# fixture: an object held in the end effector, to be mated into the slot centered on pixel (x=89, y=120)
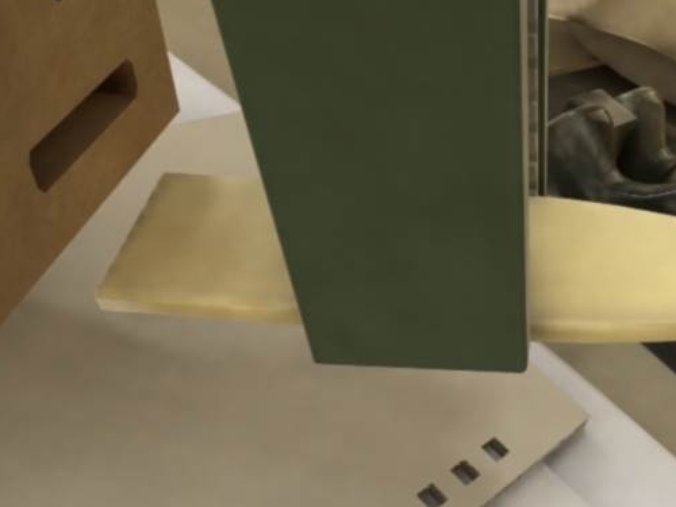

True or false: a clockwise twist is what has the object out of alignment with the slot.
False
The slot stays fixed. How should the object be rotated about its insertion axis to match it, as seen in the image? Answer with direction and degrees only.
clockwise 9 degrees
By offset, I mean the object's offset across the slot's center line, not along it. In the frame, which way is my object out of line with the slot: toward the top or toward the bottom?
bottom
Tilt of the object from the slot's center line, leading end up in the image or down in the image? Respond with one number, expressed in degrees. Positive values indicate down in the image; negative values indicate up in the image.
1
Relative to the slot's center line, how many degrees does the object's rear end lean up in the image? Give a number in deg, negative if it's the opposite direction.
1
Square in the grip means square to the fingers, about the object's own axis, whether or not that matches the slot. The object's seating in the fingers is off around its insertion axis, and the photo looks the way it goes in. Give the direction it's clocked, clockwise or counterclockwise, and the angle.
counterclockwise, 9°
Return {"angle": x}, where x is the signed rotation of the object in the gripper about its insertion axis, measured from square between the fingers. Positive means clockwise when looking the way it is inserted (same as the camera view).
{"angle": -9}
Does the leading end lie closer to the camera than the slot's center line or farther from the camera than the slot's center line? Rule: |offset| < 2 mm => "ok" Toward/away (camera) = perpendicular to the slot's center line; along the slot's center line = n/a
farther
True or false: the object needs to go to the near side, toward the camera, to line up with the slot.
True
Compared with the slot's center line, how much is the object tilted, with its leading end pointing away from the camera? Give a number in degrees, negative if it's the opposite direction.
1
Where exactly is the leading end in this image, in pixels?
(131, 236)
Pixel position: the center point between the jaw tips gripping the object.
(441, 242)
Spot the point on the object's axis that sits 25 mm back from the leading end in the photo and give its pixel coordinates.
(328, 250)
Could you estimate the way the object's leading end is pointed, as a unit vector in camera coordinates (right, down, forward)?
[-1.00, -0.07, 0.03]
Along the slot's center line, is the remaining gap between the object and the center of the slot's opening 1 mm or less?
yes
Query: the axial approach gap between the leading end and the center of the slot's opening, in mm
0.5
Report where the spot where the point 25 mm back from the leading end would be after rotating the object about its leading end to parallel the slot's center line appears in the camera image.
(329, 255)
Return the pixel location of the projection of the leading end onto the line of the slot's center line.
(93, 121)
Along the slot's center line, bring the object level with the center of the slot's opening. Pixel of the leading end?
(127, 236)
